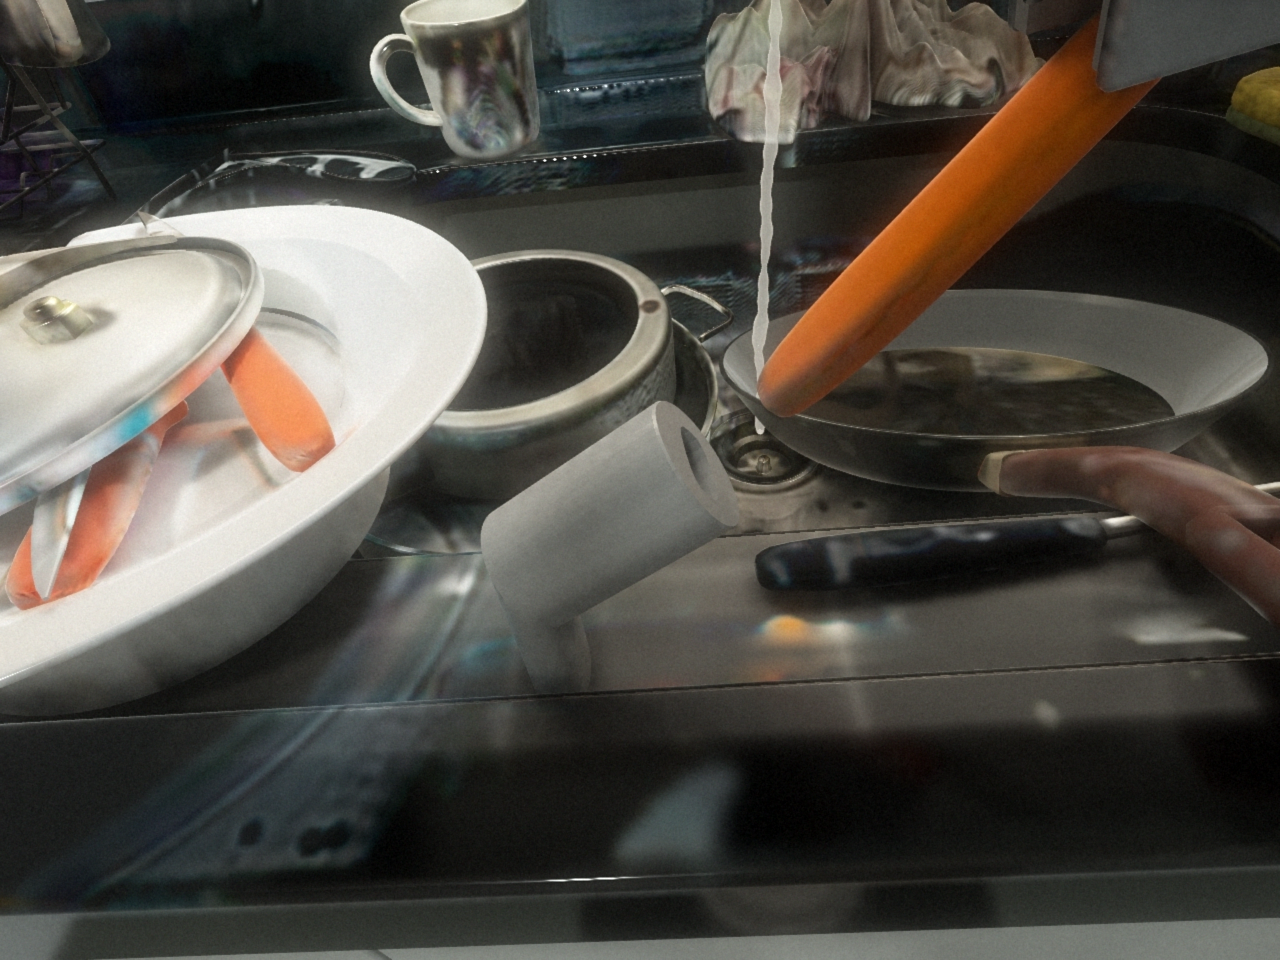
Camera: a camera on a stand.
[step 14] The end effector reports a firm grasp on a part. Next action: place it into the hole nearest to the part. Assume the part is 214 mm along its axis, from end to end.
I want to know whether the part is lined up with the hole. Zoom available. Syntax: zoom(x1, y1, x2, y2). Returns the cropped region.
zoom(550, 100, 1090, 640)
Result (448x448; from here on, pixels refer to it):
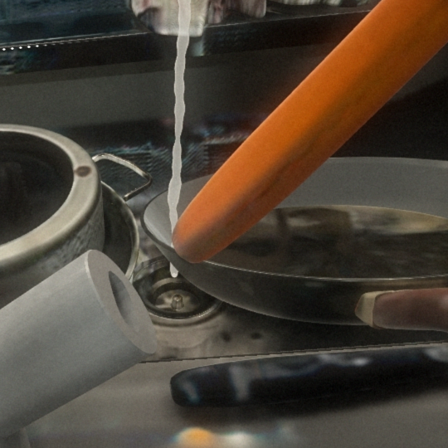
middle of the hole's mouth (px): [123, 300]
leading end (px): [180, 251]
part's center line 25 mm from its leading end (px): [259, 173]
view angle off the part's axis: 71°
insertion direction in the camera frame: [-0.79, 0.49, 0.37]
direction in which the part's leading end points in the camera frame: [-0.59, 0.62, 0.51]
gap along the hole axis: 17.5 mm
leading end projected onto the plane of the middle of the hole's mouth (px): [121, 288]
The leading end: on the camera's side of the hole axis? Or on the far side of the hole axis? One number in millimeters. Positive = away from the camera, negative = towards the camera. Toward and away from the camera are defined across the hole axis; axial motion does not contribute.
3.7
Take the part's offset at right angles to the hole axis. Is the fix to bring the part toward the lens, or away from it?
Toward the lens, 3.7 mm.
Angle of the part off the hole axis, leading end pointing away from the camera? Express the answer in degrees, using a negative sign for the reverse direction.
10
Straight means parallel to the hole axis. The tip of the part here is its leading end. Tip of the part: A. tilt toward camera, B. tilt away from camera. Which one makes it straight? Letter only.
A
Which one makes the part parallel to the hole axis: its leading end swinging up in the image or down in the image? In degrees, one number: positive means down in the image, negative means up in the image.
-12
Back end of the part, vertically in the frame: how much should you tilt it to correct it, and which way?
12°, down
